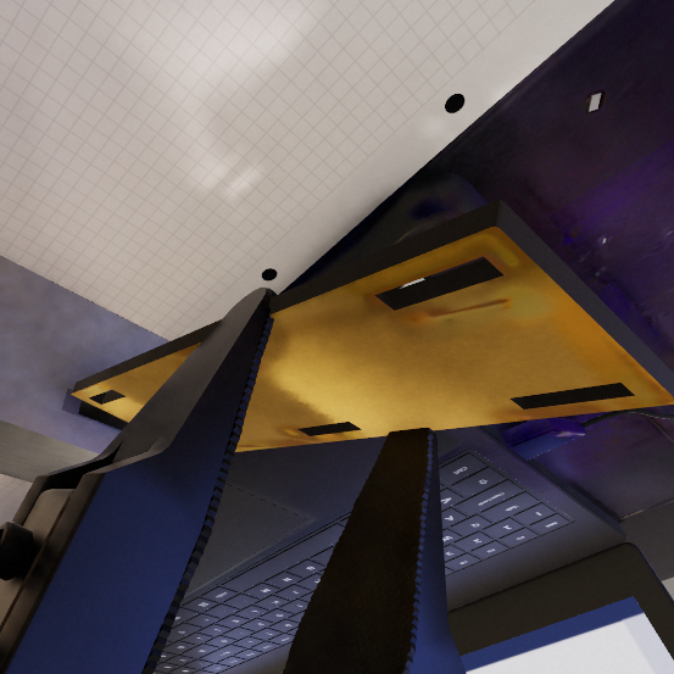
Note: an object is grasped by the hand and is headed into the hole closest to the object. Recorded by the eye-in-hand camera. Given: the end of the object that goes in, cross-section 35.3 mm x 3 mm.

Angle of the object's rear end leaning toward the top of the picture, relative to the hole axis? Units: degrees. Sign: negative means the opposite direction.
0
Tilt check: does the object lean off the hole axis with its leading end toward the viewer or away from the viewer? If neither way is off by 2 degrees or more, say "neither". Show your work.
Leading end at (139, 421)
50 mm back along its center line: (271, 390)
If it were straight, that would be at (295, 383)
The difference has a component of 23.5 px toward the viewer
At about 3.92 px/mm, that's 23.5 / 3.92 = 6.0 mm
Its rear end leans asin(6.0 / 50) = 7° that way, so its leading end points away from the viewer
Answer: away
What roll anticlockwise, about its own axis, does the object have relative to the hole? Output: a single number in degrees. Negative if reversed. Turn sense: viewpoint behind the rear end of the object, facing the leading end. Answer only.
-6
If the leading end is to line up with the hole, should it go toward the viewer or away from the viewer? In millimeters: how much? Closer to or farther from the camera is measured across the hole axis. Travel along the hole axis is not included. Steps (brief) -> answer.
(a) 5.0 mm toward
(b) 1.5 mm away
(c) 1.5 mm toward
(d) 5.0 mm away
Leading end at (139, 421), hole at (145, 430)
Gap along the axis ≈ 5.7 mm
Pushed straight in, it lands at (126, 424)
Its miss has a component of 17.3 px toward the viewer
Scale that way ≈ 3.44 px/mm
Offset = 17.3 / 3.44 = 5.0 mm
Answer: d
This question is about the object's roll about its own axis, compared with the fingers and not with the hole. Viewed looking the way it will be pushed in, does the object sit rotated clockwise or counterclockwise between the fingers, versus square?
counterclockwise
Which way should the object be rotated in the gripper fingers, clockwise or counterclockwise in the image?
Clockwise
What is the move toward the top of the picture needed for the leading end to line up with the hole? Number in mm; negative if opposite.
-2.4
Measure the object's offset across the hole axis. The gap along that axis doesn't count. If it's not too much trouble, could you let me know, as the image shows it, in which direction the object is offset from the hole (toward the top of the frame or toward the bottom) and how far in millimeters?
Toward the top of the frame, 2.4 mm
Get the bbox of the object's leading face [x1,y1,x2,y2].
[70, 382, 200, 456]
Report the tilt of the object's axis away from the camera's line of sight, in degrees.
27 degrees
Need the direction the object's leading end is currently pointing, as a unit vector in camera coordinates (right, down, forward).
[-0.56, 0.15, 0.81]
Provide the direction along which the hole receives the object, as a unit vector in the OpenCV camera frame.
[-0.65, 0.17, 0.74]
